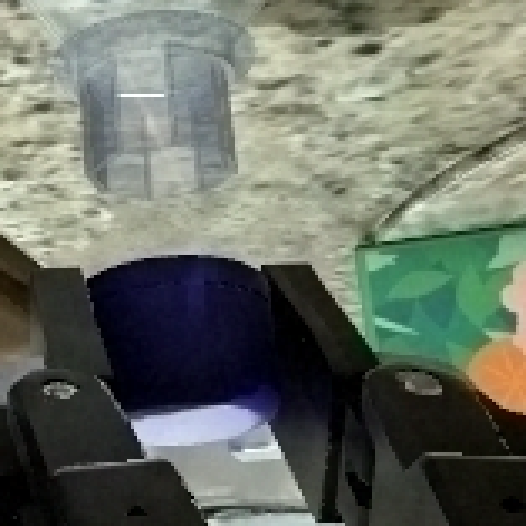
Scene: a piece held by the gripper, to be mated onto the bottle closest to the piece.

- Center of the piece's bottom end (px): (170, 292)
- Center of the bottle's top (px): (161, 173)
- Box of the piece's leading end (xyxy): [74, 253, 268, 326]
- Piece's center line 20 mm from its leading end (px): (181, 421)
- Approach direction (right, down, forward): [-0.04, -0.95, 0.32]
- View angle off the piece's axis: 69°
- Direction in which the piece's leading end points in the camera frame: [-0.03, -0.91, 0.42]
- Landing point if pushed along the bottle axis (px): (161, 178)

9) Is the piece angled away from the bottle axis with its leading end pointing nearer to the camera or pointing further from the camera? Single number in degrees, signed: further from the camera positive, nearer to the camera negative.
6

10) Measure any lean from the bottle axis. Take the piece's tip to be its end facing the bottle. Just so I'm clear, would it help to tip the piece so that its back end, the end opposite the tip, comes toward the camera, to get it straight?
No
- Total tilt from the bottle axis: 6°
